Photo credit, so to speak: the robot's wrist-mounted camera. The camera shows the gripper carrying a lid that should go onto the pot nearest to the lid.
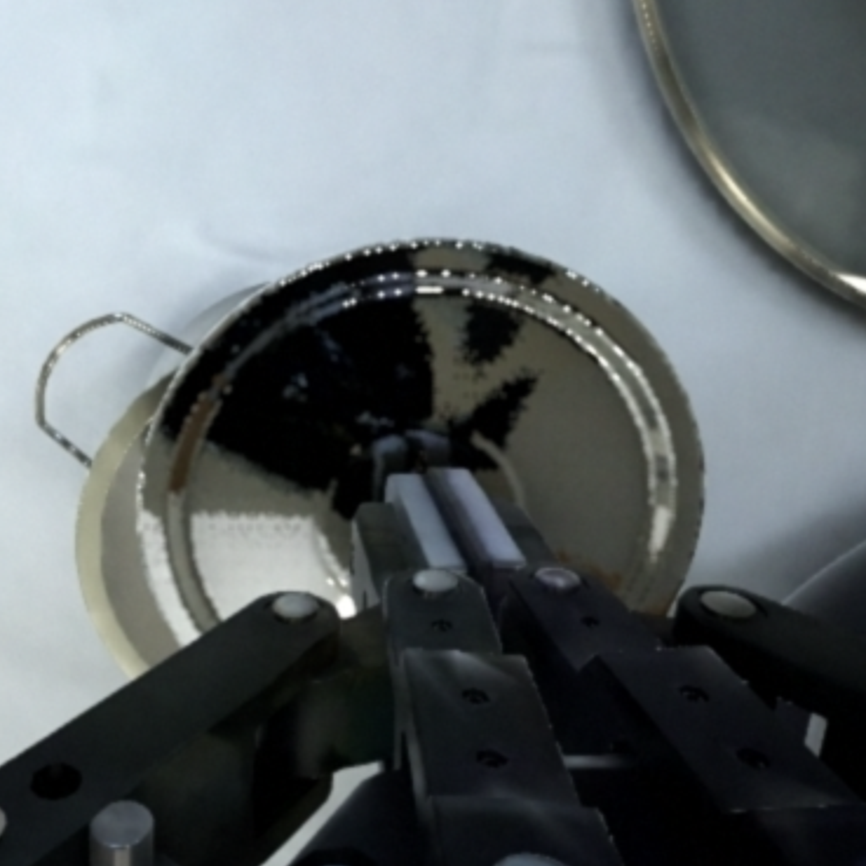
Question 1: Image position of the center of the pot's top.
(313, 561)
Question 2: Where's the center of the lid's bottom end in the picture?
(413, 514)
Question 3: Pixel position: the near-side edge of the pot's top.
(268, 330)
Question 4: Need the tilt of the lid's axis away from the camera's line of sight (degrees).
26.9 degrees
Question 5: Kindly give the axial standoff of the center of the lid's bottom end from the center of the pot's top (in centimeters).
1.56 cm
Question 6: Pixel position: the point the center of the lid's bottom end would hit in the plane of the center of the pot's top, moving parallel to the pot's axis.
(403, 478)
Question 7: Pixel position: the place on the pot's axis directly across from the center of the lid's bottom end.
(316, 602)
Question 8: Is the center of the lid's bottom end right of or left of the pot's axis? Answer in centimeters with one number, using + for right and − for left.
2.02
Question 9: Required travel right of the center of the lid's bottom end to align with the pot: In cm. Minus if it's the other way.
-2.02
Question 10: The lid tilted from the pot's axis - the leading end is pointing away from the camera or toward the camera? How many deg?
away, 1.2 degrees
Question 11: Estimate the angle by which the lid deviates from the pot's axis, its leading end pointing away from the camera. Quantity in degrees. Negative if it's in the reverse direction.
1.2
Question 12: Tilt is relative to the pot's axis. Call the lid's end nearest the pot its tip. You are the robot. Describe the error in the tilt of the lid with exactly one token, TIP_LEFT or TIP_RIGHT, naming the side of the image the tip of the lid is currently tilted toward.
TIP_LEFT
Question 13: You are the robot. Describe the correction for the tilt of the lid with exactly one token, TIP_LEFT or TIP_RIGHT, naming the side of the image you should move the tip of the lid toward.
TIP_RIGHT
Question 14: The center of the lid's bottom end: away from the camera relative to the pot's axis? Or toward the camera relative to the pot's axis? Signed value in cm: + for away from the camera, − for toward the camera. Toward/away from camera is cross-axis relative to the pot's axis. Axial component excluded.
-1.52
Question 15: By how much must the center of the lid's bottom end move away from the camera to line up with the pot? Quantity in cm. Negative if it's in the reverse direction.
1.52
